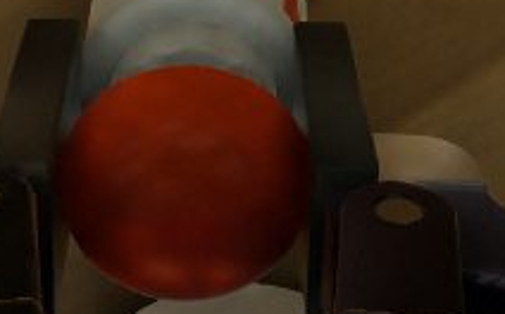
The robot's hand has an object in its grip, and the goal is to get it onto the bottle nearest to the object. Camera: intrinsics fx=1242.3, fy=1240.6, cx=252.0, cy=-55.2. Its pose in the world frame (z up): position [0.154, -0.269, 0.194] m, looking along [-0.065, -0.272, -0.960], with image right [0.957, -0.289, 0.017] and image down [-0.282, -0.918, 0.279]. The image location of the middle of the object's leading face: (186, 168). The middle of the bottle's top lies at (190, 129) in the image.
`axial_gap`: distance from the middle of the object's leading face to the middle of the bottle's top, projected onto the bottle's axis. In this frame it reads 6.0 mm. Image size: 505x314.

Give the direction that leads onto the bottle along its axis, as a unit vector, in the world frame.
[0.00, 0.00, -1.00]
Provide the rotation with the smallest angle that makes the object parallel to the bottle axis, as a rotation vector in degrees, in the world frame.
[-9, 1, 0]
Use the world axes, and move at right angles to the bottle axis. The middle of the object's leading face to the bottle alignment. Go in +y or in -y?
+y
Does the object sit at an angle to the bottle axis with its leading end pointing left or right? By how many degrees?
Left, 2 degrees
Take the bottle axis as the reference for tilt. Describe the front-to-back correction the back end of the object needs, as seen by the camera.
Leaning toward the camera
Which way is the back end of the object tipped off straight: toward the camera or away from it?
The back end is tipped away from the camera.
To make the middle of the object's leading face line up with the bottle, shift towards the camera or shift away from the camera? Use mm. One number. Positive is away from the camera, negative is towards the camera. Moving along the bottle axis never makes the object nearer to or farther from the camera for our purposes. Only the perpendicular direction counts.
-2.4
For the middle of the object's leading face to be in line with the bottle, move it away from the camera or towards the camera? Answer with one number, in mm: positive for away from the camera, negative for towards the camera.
-2.4
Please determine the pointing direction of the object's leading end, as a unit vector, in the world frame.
[0.02, 0.15, -0.99]
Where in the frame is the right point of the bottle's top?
(279, 135)
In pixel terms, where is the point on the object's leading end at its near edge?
(195, 62)
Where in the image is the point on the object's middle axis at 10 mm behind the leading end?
(185, 220)
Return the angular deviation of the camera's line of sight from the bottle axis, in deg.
25 degrees
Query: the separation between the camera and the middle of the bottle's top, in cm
15.7 cm
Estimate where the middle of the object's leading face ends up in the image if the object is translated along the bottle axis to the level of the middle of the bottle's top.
(188, 147)
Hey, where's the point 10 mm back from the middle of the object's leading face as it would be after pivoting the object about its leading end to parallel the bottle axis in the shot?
(183, 208)
